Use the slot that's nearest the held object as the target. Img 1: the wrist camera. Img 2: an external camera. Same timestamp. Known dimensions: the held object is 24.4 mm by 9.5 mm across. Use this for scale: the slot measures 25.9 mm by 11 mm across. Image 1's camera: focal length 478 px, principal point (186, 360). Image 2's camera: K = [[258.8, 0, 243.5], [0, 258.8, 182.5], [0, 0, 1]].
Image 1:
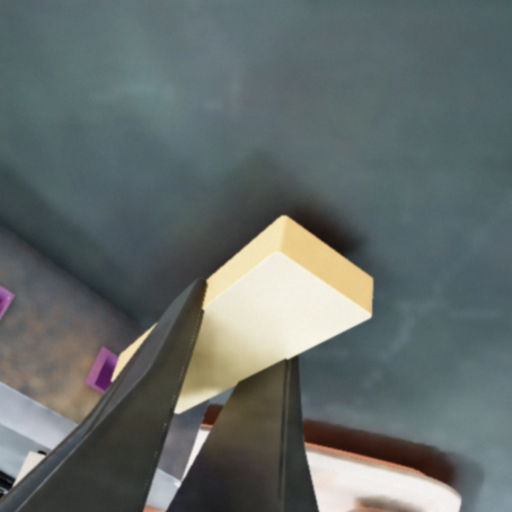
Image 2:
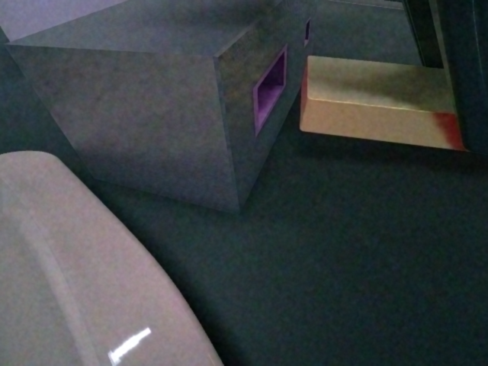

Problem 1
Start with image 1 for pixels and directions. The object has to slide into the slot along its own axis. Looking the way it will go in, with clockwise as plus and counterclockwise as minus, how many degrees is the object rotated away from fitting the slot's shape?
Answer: -2°

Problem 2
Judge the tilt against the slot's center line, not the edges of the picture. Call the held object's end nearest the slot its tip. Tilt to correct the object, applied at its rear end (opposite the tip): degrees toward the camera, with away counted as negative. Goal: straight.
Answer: -5°

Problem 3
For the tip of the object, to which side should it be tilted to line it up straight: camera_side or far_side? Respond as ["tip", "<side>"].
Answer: ["tip", "camera_side"]

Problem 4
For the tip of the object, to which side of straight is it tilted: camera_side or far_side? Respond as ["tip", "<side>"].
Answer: ["tip", "far_side"]

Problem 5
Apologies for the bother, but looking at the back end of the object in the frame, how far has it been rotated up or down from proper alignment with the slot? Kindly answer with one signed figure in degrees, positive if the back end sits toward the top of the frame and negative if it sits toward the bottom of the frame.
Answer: +12°

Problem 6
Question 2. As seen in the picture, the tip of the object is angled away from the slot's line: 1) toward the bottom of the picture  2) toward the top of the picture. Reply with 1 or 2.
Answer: 1

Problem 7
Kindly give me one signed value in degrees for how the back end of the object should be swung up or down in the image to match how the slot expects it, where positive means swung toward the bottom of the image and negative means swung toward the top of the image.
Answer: +12°
